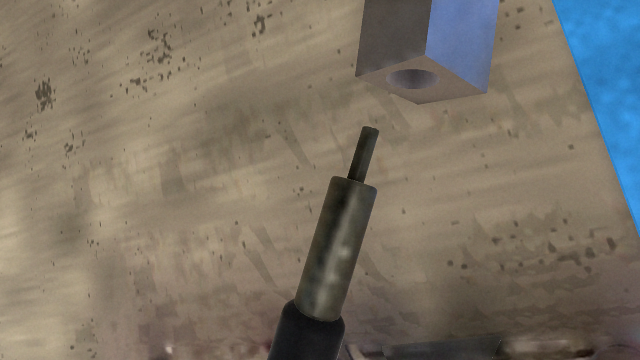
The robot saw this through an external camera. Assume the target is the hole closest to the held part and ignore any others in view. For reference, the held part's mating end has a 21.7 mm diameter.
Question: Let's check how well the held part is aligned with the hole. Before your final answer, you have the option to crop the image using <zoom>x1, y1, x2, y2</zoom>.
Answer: <zoom>210, 0, 560, 350</zoom>
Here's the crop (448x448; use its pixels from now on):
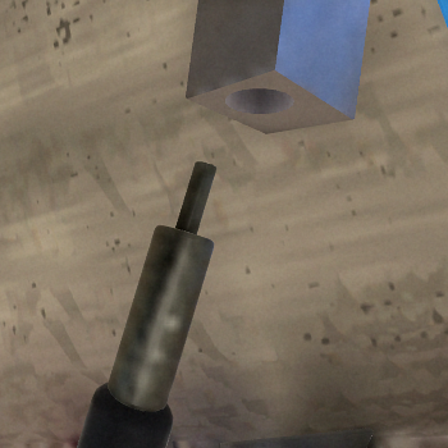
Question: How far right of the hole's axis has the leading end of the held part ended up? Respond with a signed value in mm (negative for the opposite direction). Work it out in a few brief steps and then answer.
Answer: Leading end at (206, 165), hole at (258, 102)
Gap along the axis ≈ 25.3 mm
Pushed straight in, it lands at (215, 94)
Its miss has a component of 44.1 px left
Scale that way ≈ 2.86 px/mm
Offset = 44.1 / 2.86 = 15.4 mm
So: -15.4
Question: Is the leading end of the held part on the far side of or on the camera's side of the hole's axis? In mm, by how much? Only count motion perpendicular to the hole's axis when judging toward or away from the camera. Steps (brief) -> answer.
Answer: Leading end at (206, 165), hole at (258, 102)
Gap along the axis ≈ 25.3 mm
Pushed straight in, it lands at (215, 94)
Its miss has a component of 5.4 px towards the camera
Scale that way ≈ 1.1 px/mm
Offset = 5.4 / 1.1 = 4.9 mm
So: Camera's side, 4.9 mm
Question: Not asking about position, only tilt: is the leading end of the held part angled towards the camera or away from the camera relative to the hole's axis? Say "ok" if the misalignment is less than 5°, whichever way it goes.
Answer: ok
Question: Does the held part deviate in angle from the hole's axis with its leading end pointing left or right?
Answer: Right
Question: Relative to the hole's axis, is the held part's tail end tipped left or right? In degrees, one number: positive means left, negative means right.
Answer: 9
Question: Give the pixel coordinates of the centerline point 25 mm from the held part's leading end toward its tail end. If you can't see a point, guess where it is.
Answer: (185, 232)
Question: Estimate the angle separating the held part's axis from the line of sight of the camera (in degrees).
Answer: 76°
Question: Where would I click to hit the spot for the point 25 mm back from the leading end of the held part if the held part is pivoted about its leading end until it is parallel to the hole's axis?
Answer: (196, 234)
